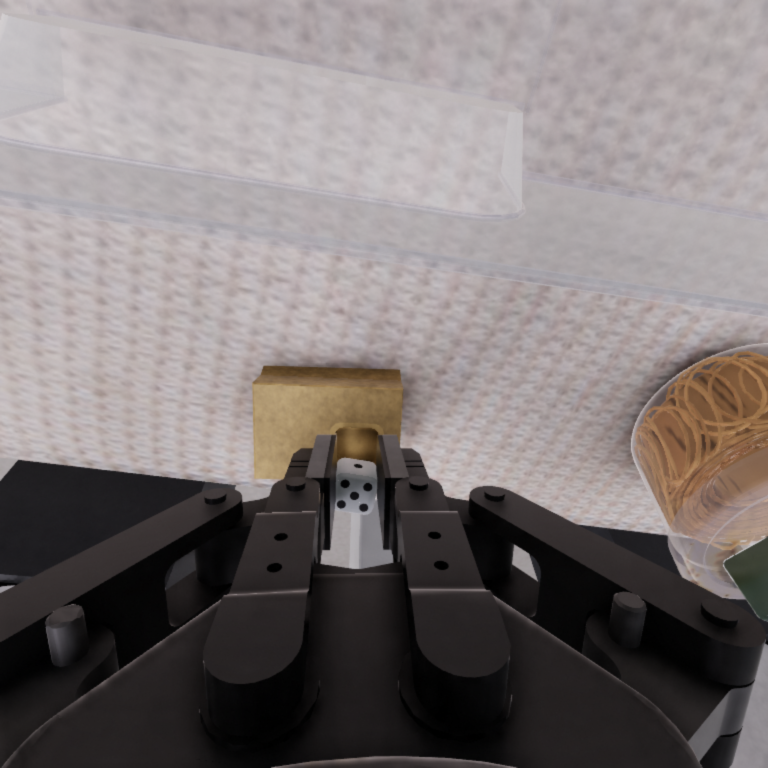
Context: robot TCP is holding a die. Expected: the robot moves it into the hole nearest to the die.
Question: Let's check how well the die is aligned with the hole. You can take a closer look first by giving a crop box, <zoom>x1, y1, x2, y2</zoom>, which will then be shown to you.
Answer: <zoom>280, 400, 410, 530</zoom>
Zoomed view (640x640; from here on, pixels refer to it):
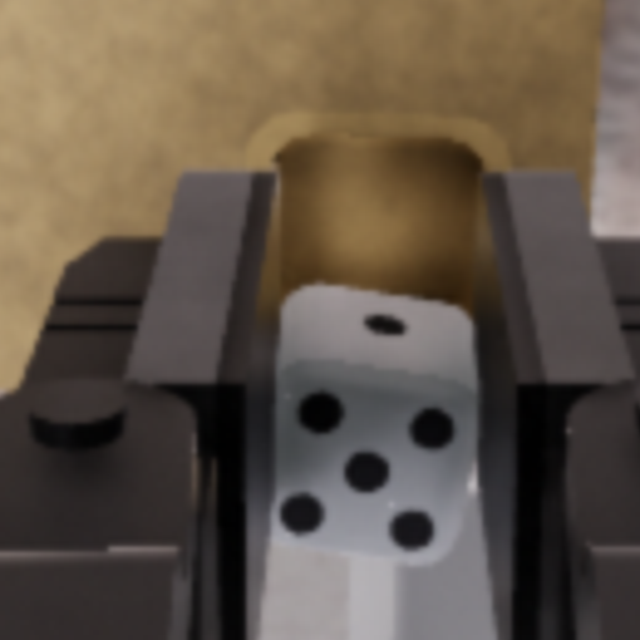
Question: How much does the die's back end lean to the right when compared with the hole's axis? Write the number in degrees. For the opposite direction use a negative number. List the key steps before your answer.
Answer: Leading end at [367, 374]
10 mm back along its center line: [366, 436]
If it were straight, that would be at [362, 435]
The difference has a component of 4.1 px to the right
At about 14.0 px/mm, that's 4.1 / 14.0 = 0.3 mm
Its back end leans asin(0.3 / 10) = 2° that way, so its leading end points to the left
Final answer: 2
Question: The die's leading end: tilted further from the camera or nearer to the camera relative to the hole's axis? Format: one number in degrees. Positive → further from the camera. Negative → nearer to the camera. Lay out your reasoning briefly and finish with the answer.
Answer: If it were straight, the die would be seen about 25° from end-on
It's seen about 26° from end-on
Its back end leans 26 - 25 = 1° further from the camera, so its leading end points nearer to the camera
Final answer: -1
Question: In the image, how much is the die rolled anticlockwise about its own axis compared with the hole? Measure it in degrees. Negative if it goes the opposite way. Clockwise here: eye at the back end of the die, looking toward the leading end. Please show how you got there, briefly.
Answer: Across its leading end, its midline runs from [272, 359] to [462, 388]
Matched to the hole, that would run from [270, 372] to [463, 376]
So it's rolled about 8° clockwise
Final answer: -8
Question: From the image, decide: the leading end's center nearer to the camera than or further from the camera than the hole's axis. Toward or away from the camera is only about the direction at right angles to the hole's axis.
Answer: further
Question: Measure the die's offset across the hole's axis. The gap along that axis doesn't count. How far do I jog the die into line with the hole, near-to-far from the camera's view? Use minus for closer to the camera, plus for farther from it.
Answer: -5.5 mm
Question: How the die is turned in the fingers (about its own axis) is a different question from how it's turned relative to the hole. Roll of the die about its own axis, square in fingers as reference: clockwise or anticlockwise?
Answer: clockwise
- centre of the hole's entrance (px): [376, 238]
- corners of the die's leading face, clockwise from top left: [288, 271], [479, 300], [444, 474], [256, 446]
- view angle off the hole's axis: 22 deg
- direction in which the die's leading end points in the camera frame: [-0.06, -0.25, 0.97]
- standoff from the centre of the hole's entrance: 13.7 mm
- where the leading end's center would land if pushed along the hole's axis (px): [373, 301]
